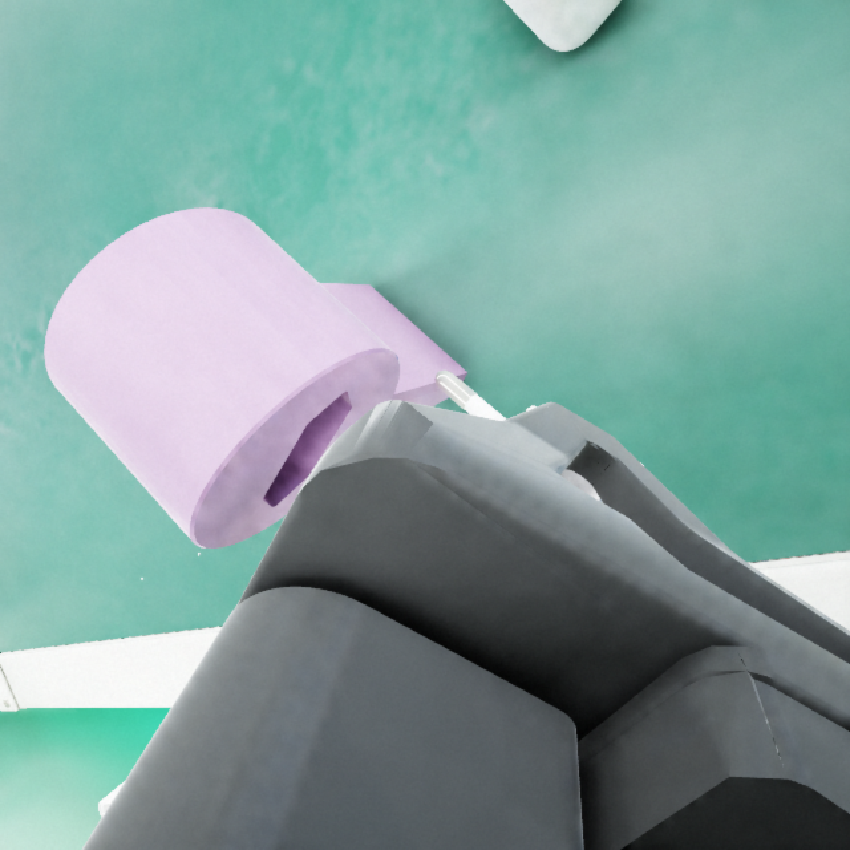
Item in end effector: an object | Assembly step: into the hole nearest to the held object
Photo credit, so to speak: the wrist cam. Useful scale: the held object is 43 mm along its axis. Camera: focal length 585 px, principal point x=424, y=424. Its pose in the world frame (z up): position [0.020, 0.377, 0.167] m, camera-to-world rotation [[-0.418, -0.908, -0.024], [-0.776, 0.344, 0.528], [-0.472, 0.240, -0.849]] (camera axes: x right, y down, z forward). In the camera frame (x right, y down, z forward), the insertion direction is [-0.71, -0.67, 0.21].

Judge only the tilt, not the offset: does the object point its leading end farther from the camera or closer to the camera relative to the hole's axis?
Farther
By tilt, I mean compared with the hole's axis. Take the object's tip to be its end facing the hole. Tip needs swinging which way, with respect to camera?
Toward the camera.
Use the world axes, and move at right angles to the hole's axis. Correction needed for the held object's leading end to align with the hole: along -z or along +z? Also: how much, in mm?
10.8 mm +z
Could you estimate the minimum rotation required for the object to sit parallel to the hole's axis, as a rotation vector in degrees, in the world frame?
[3, -6, -3]
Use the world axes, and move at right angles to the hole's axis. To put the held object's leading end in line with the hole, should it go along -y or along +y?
+y
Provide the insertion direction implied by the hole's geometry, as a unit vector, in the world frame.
[0.90, 0.43, 0.00]
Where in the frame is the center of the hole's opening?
x=307, y=453
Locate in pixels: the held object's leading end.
x=419, y=407
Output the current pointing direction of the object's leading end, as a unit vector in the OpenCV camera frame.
[-0.69, -0.65, 0.32]
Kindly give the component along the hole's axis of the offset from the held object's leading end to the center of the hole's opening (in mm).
10.9
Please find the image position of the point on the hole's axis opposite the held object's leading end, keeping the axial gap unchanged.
x=342, y=489
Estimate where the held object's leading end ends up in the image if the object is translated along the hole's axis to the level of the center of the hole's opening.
x=382, y=372
